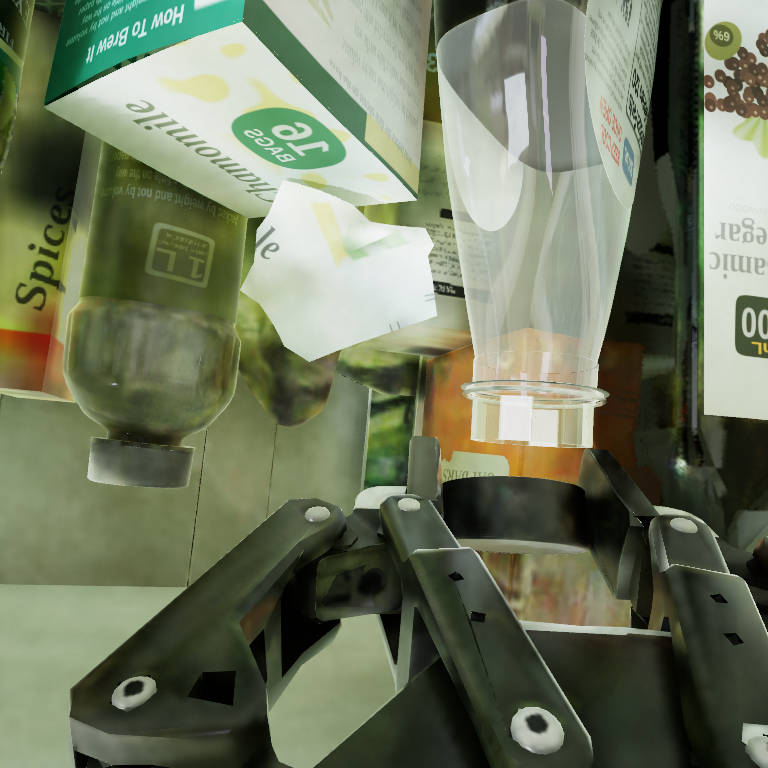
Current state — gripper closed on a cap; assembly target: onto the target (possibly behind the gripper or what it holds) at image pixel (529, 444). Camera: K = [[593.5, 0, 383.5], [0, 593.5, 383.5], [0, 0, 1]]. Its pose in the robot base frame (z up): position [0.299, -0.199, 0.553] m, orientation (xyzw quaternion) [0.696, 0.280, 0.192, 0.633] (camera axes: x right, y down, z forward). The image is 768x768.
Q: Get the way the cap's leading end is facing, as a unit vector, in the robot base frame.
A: [0.11, -0.18, -0.98]
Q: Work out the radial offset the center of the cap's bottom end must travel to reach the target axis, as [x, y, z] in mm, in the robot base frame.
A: [9.8, -1.7, 0.0]
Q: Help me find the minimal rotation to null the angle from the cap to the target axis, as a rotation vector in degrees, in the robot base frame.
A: [10, 6, 0]
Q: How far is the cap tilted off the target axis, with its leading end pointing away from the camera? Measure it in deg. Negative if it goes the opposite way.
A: 11
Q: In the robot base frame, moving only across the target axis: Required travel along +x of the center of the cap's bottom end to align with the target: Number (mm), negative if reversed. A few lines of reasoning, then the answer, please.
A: Move right ≈ 4.7 mm, along [0.61, 0.79, 0.00]
Move farther from the camera ≈ 8.8 mm, along [0.79, -0.61, 0.00]
x: 4.7 × 0.61 + 8.8 × 0.79 = 9.8 mm
Answer: 9.8
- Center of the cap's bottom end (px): (509, 489)
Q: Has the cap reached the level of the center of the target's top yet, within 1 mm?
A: No
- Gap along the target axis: 12.8 mm
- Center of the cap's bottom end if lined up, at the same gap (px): (527, 489)
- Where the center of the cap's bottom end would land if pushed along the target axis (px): (512, 441)
